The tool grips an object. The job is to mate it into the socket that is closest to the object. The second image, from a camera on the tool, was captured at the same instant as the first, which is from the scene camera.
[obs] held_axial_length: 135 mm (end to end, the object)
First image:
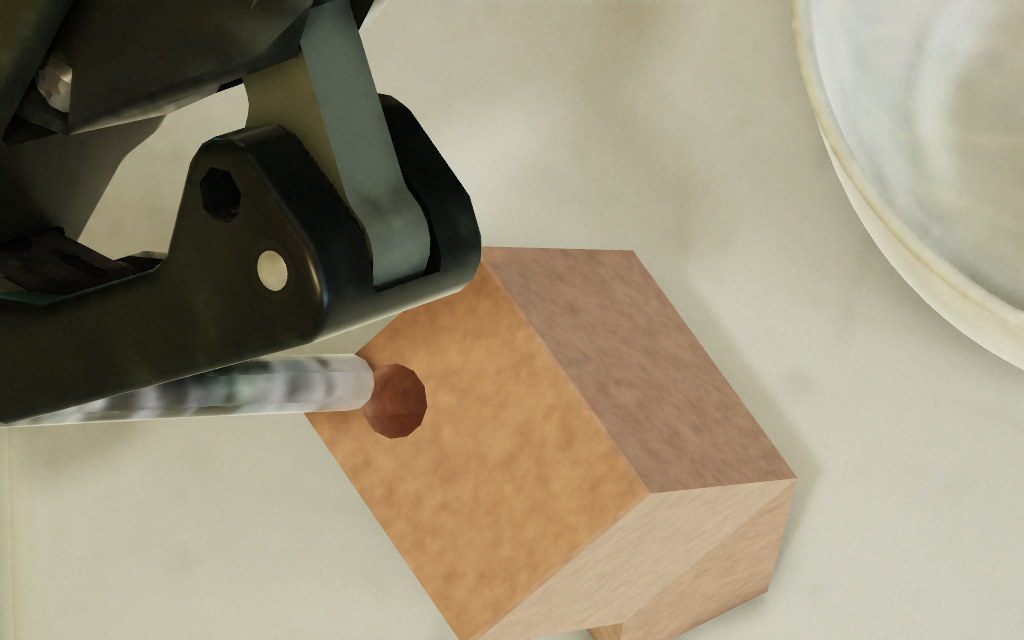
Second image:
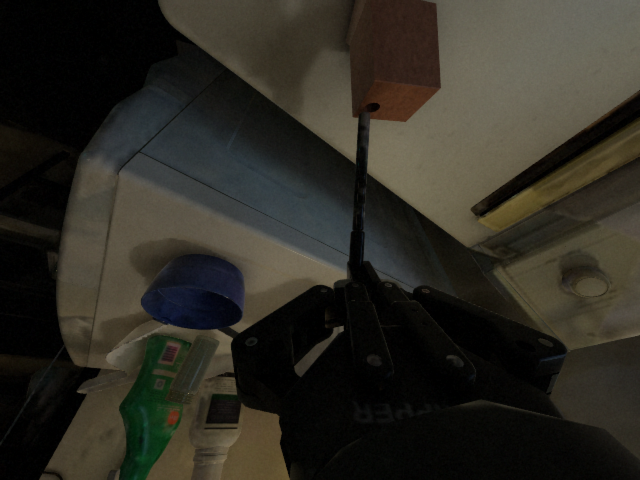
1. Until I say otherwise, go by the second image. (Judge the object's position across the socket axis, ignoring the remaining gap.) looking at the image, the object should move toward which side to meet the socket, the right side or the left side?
the right side
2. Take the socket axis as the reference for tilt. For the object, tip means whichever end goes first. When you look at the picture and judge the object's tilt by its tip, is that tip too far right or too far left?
The tip is too far right.
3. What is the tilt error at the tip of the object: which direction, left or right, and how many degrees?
Right, 5.6°
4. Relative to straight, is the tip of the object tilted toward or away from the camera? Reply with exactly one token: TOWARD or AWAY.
TOWARD
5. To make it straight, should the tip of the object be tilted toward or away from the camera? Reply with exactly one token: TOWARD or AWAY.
AWAY
